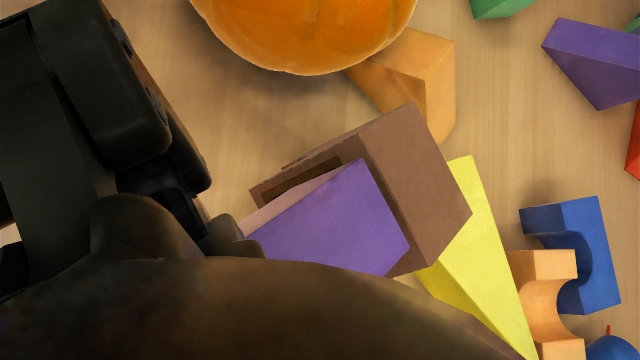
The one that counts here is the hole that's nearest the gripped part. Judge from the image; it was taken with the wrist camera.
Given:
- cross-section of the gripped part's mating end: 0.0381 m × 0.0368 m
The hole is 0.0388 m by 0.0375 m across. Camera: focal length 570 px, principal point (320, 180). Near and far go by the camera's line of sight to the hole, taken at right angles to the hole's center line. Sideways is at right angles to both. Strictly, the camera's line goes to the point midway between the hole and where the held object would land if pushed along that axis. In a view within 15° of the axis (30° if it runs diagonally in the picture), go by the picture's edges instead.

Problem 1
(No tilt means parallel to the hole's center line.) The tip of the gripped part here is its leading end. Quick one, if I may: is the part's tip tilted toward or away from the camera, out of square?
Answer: Toward
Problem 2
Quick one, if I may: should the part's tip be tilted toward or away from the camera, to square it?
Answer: Away
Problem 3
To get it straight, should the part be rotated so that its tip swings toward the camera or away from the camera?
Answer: Away from the camera
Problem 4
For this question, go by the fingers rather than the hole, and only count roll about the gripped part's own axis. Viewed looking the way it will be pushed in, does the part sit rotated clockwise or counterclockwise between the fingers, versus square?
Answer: counterclockwise
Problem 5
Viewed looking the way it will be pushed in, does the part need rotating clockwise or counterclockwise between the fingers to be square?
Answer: clockwise
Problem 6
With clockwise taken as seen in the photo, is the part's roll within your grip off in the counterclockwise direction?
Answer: Yes
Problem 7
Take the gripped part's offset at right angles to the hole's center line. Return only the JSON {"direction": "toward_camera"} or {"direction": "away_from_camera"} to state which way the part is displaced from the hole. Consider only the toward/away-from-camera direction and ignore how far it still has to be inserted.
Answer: {"direction": "toward_camera"}
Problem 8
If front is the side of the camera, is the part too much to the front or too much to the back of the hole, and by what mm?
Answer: Too much to the front, 24.6 mm.
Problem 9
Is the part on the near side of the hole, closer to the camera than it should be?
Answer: Yes
